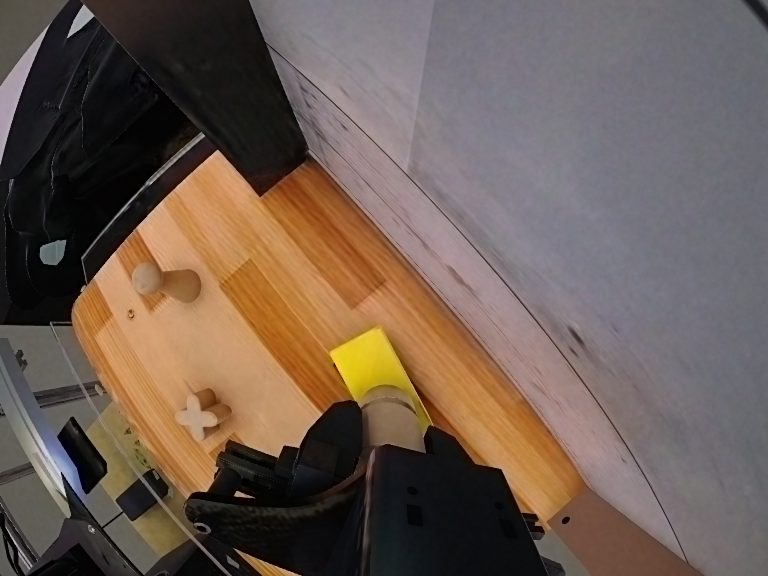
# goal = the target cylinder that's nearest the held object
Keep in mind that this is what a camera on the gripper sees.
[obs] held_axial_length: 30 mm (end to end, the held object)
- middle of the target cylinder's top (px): [386, 429]
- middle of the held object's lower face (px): [386, 432]
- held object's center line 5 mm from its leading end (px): [386, 439]
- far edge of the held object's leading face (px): [387, 461]
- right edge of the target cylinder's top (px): [420, 427]
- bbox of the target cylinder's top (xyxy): [352, 396, 420, 460]
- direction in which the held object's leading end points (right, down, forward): [0.01, -0.16, 0.99]
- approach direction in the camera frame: [0.00, 0.09, 1.00]
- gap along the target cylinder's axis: 5 mm
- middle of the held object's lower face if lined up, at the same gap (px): [386, 432]
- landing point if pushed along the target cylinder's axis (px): [386, 429]
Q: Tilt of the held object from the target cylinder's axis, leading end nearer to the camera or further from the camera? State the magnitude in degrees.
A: nearer, 14 degrees
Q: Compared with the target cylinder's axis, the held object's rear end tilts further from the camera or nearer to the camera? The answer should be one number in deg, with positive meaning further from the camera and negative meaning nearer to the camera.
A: 14
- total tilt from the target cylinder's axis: 14 degrees
